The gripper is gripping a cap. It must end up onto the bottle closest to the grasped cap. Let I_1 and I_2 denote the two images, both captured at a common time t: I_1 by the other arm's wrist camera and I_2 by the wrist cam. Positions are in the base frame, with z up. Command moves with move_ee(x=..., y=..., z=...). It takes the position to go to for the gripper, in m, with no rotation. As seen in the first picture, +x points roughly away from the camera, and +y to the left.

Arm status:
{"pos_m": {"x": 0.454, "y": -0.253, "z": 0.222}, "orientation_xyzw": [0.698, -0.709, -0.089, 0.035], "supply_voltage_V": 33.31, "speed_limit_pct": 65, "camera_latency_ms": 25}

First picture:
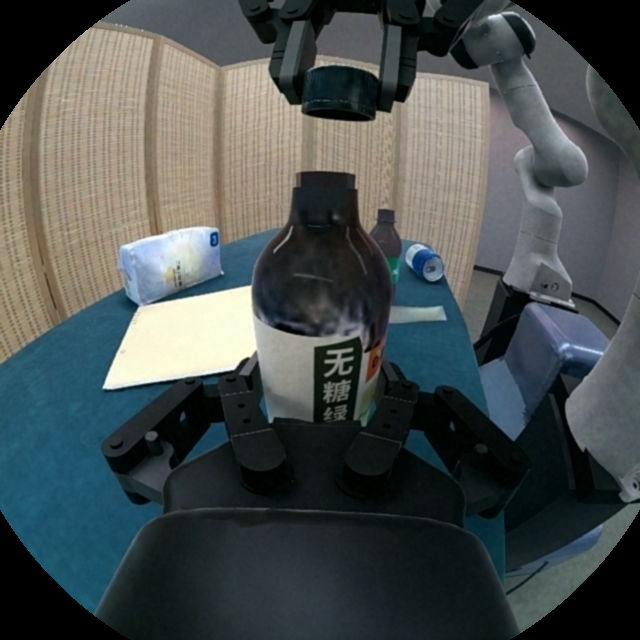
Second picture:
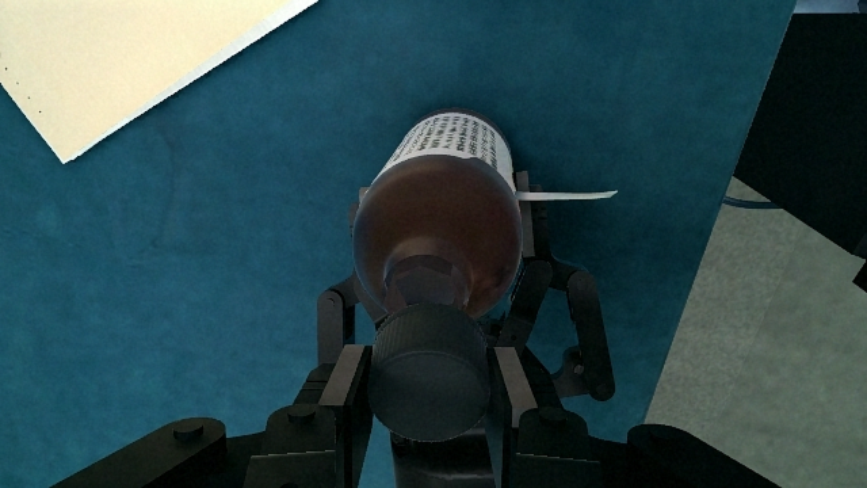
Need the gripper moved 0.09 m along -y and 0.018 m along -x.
move_ee(x=0.436, y=-0.343, z=0.222)
